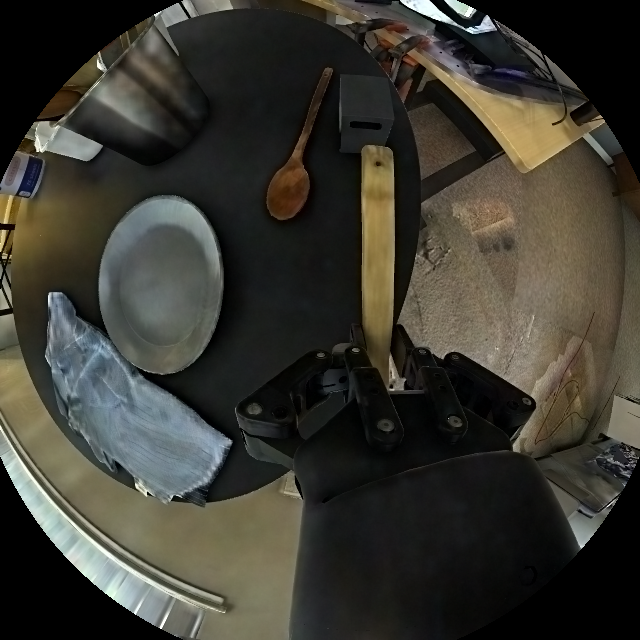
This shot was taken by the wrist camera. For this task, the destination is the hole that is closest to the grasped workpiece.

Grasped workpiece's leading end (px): (377, 147)
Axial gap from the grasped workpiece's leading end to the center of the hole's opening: 28.6 mm
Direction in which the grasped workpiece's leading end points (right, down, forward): [0.04, -1.00, -0.07]
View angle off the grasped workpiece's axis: 52.7°
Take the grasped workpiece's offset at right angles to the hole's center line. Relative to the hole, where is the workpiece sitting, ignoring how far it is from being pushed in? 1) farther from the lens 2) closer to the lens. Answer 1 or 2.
2
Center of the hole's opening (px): (365, 125)
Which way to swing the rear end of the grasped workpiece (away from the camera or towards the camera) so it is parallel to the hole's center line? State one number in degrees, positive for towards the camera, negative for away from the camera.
-4.1
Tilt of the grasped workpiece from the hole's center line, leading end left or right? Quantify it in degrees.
0.4° right
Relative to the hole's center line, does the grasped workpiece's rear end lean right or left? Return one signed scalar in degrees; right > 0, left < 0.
-0.4
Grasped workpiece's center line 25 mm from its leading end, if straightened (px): (378, 173)
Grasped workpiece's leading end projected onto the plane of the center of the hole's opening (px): (374, 121)
